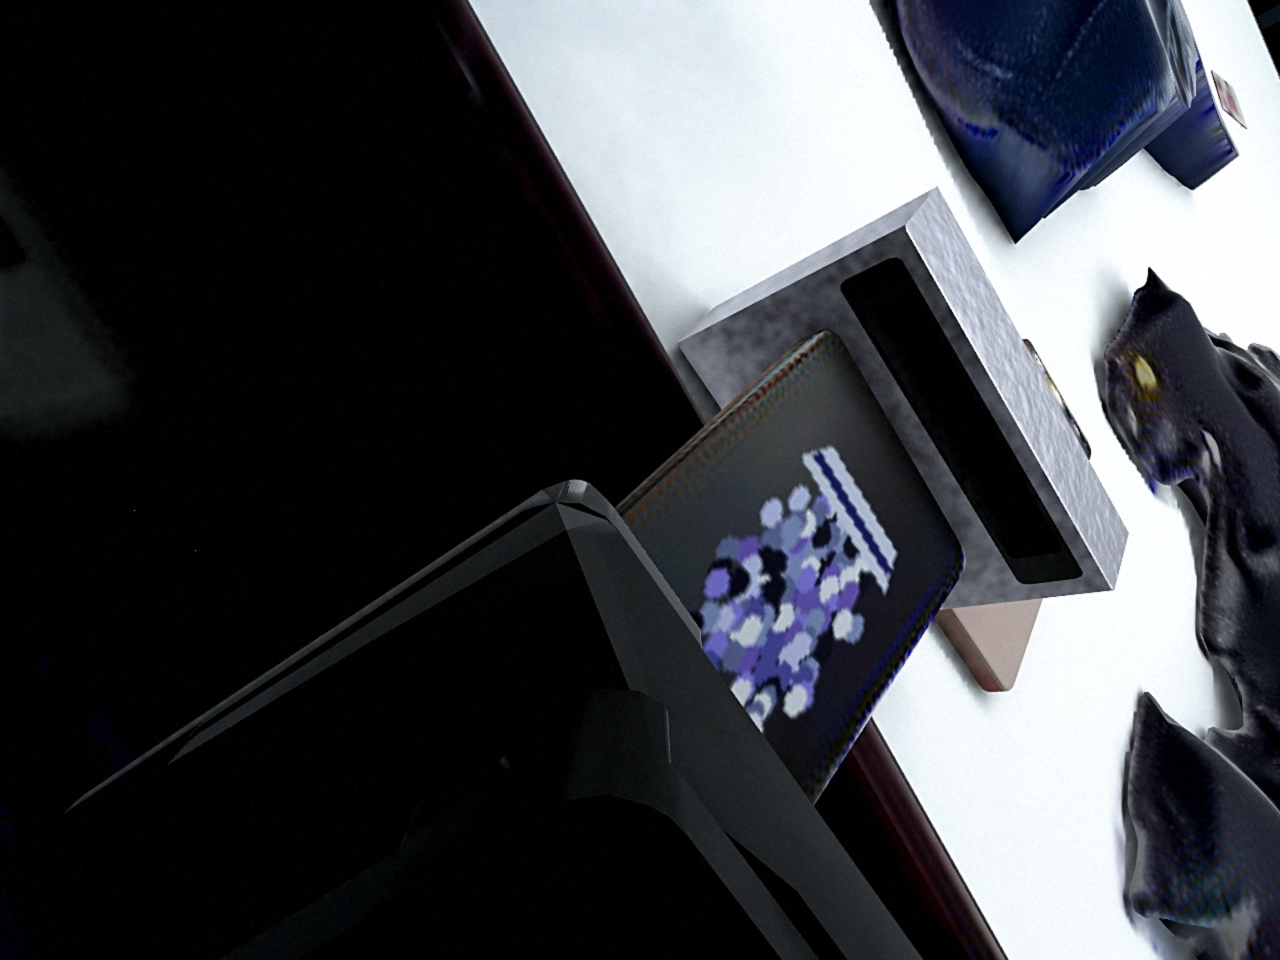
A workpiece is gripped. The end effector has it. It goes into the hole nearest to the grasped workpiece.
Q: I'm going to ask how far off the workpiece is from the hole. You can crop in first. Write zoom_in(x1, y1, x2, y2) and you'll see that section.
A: zoom_in(570, 120, 1280, 830)
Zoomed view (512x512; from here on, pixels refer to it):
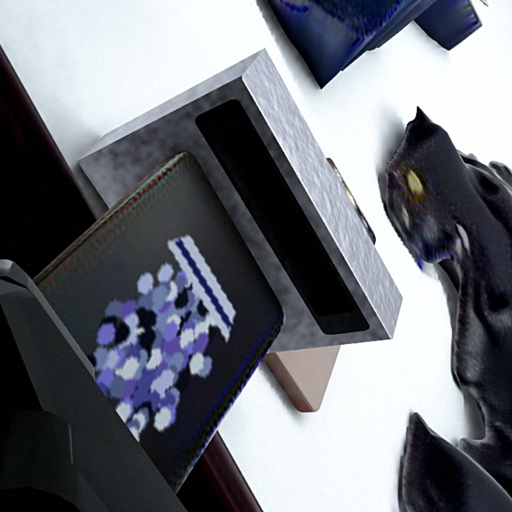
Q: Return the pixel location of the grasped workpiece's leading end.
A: (232, 236)
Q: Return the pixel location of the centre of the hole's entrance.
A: (284, 227)
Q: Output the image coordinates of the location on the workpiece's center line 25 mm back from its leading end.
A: (199, 275)
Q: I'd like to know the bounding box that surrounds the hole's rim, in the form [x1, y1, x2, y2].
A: [209, 122, 356, 317]
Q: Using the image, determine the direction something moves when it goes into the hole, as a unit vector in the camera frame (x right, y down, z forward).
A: [0.53, -0.59, 0.62]
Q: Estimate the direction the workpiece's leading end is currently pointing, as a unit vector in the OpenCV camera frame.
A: [0.62, -0.56, 0.56]
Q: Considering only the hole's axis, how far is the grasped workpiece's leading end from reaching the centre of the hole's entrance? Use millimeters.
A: 6.9 mm
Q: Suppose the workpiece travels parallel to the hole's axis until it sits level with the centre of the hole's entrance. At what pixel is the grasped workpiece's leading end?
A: (238, 226)
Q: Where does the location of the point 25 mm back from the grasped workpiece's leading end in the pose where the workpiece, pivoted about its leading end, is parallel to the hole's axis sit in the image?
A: (207, 277)
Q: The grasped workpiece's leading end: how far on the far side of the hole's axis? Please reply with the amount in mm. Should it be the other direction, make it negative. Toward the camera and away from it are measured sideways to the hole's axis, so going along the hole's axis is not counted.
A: 8.8
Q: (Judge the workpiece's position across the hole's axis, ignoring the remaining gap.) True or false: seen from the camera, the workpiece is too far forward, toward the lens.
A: False
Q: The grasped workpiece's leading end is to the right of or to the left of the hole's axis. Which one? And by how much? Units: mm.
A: 14.4 mm left
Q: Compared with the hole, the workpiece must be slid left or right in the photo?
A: Right
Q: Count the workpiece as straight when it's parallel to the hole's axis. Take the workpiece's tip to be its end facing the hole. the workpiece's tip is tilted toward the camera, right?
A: yes
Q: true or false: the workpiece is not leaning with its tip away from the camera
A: true
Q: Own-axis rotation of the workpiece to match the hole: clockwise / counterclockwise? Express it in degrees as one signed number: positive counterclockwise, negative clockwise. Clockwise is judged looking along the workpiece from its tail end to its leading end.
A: -1
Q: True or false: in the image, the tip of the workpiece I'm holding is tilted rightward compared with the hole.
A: True
